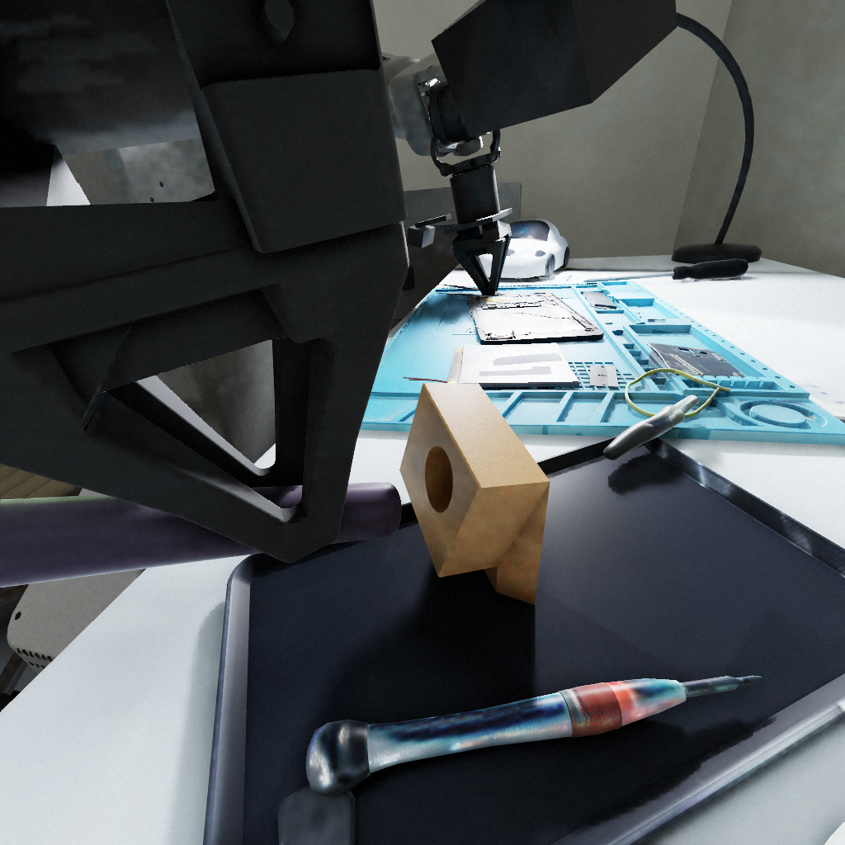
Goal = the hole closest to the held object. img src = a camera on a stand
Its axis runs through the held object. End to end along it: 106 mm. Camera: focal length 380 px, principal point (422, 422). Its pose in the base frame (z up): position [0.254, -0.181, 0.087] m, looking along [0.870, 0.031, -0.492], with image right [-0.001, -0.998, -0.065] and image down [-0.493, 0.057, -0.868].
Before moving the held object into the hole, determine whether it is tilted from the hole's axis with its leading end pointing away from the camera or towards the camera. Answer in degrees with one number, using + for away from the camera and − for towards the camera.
10.1

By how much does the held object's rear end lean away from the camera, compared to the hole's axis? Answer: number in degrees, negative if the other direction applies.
-10.1

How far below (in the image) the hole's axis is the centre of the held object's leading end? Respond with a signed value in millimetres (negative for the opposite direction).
7.5

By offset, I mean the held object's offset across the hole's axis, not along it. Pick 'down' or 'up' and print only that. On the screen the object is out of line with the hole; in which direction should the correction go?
up

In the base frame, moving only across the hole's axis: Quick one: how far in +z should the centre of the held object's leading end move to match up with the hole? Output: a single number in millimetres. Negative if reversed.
12.7

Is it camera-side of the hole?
No.

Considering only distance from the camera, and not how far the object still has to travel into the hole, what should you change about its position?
Move it closer to the camera

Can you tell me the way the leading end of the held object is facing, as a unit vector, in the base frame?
[0.44, -0.83, -0.35]

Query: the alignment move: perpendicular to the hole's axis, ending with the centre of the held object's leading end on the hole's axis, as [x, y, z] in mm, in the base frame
[-3.1, -4.3, 12.7]

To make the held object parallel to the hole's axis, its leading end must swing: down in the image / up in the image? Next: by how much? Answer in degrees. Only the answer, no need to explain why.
Up, 1.0°

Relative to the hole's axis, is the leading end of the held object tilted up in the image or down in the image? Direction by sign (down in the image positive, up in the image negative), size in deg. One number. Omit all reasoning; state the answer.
1.0

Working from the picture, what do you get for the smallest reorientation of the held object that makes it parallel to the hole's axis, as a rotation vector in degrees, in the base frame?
[-7, -1, -7]

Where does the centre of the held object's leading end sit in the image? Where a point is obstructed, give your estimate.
(389, 509)

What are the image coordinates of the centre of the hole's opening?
(438, 480)

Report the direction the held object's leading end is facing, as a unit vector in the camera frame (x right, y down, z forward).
[0.85, 0.04, 0.53]

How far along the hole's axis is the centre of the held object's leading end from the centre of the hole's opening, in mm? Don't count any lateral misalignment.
12.7 mm

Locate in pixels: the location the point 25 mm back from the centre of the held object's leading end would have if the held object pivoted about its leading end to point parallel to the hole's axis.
(308, 518)

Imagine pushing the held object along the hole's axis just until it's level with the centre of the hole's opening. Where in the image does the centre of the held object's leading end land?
(426, 505)
